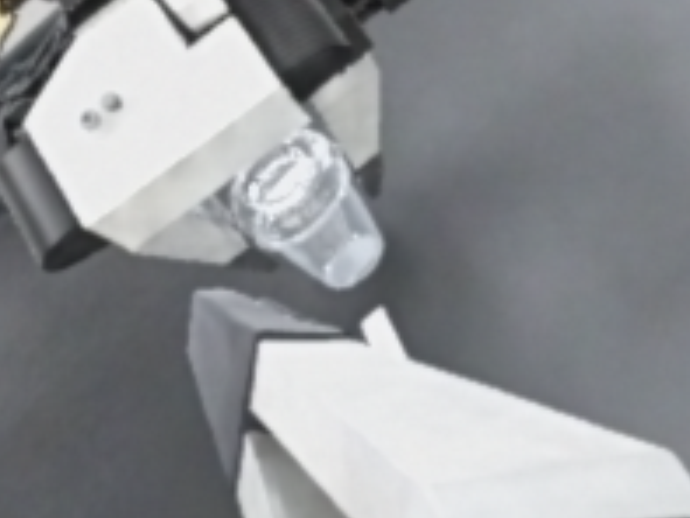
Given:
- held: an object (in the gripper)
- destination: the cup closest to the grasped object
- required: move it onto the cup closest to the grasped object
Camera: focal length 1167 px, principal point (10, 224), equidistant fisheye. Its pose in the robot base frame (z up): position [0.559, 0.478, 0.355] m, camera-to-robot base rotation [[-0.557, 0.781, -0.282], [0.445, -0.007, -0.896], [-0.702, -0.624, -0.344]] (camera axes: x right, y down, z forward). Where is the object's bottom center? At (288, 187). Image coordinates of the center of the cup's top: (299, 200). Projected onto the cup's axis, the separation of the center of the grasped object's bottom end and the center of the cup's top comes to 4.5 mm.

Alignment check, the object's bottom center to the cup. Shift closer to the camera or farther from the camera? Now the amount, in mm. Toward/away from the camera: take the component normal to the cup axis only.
Can't tell exactly from this view: probably between 9.0 mm closer and 2.0 mm farther. I'd look again from closer, or from another side.

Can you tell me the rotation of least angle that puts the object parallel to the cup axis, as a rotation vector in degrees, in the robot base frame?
[7, 0, 0]

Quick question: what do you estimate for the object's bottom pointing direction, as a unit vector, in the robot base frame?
[-0.01, -0.12, -0.99]

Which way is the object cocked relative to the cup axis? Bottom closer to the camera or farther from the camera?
Farther

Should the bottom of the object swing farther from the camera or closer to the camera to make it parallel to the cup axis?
Closer

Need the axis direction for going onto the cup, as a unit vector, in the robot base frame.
[0.00, 0.00, -1.00]
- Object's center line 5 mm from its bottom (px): (281, 178)
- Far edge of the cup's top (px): (280, 180)
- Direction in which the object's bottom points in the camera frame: [0.65, 0.61, 0.45]
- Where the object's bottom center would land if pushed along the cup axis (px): (296, 195)
